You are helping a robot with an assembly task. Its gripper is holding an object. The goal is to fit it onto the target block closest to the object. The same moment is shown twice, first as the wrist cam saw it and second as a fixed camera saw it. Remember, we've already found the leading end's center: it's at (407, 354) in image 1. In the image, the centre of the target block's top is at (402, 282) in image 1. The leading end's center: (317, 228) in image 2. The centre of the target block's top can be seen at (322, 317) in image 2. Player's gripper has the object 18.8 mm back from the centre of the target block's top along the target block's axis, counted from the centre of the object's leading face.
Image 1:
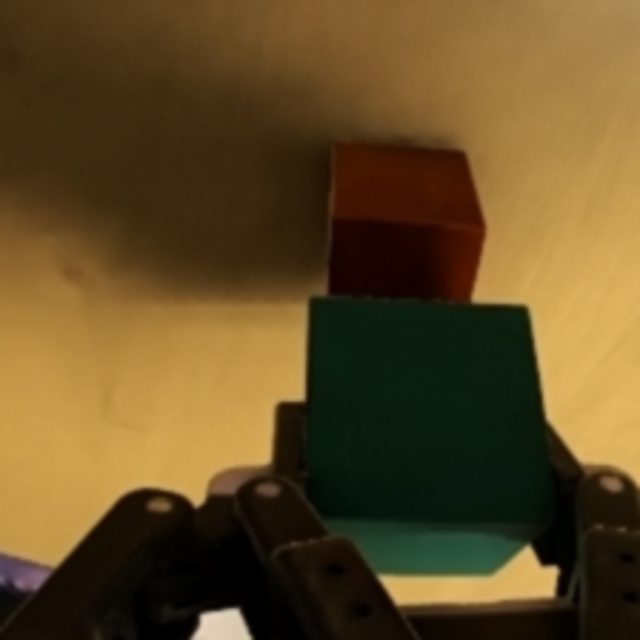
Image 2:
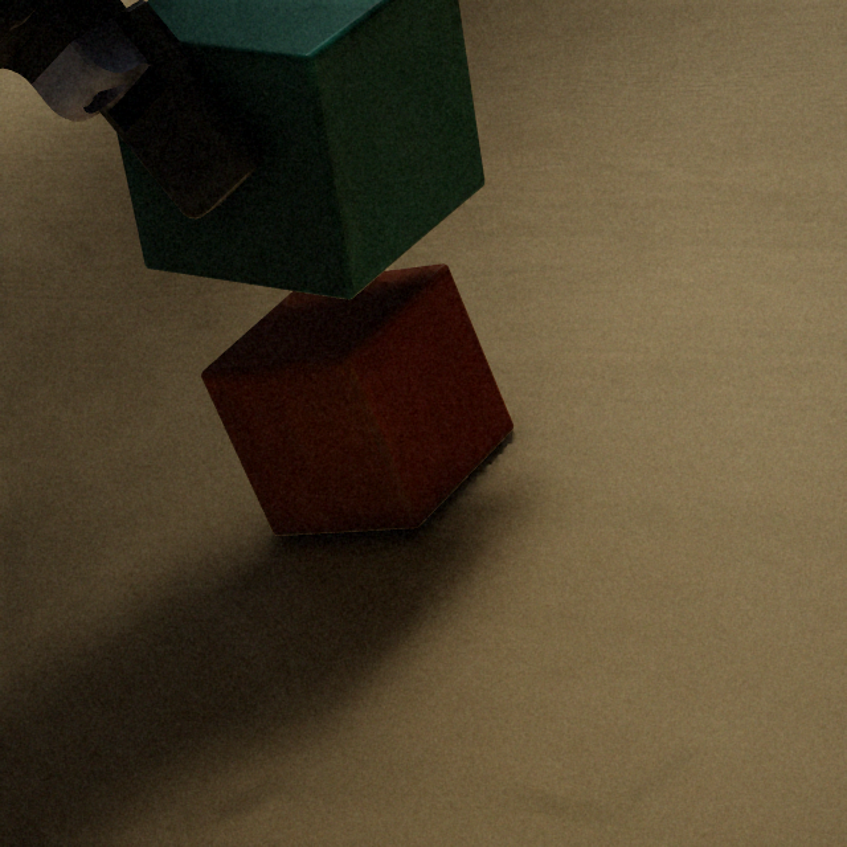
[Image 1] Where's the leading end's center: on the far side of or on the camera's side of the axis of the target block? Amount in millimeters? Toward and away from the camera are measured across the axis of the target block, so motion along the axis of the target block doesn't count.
Far side, 7.2 mm

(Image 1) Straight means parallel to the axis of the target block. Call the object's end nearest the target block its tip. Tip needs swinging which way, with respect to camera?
Away from the camera.

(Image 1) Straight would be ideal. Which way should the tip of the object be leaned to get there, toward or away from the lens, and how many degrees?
Away from the lens, 14°
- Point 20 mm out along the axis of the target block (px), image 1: (406, 336)
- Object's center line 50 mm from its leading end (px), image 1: (412, 552)
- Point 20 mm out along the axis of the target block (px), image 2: (284, 229)
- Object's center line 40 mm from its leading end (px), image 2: (282, 41)
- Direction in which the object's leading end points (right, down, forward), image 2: [0.15, 0.86, 0.49]
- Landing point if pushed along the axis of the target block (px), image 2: (353, 311)
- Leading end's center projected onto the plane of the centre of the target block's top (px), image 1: (403, 303)

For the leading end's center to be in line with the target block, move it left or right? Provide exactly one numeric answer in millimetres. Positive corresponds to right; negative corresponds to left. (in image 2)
-6.0

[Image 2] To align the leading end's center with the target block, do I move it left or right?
Left
